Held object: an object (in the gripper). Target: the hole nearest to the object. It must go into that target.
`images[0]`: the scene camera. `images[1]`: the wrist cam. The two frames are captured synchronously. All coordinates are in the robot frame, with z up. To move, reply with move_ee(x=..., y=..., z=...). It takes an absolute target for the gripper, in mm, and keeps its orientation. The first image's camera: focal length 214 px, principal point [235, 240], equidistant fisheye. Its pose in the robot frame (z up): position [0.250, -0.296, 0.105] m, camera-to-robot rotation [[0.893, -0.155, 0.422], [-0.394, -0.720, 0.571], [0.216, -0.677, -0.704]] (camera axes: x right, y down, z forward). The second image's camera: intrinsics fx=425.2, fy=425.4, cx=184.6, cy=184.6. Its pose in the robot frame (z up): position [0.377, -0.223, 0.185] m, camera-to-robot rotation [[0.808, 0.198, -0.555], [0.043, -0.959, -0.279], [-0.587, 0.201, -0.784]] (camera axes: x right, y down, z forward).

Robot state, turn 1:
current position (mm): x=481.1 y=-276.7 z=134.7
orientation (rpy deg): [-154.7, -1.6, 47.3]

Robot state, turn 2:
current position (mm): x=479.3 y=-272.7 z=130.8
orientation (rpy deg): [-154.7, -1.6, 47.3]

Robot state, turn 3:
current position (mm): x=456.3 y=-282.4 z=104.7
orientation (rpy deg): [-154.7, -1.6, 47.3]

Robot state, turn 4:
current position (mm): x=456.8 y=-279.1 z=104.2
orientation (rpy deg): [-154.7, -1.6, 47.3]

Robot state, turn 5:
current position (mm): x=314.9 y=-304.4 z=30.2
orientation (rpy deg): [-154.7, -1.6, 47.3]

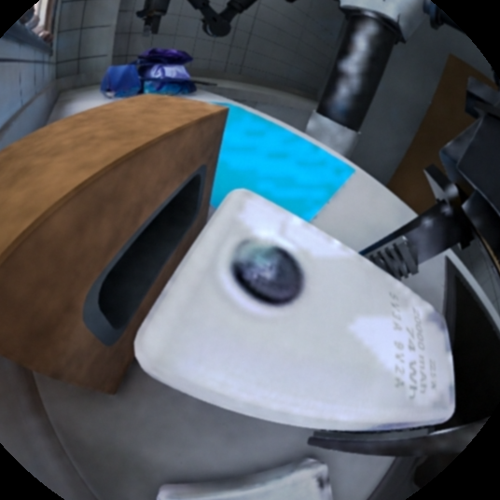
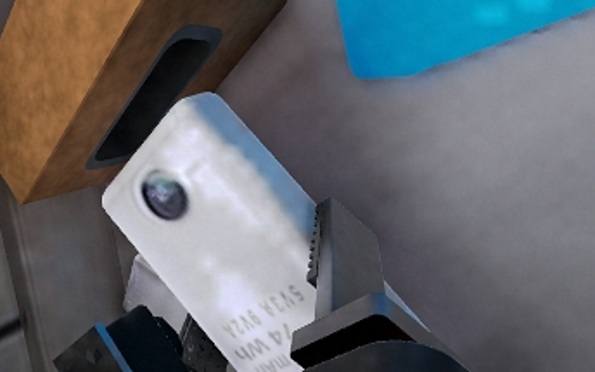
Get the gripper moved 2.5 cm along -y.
move_ee(x=314.9, y=-329.4, z=30.2)
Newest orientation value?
[-154.7, -1.6, 47.3]
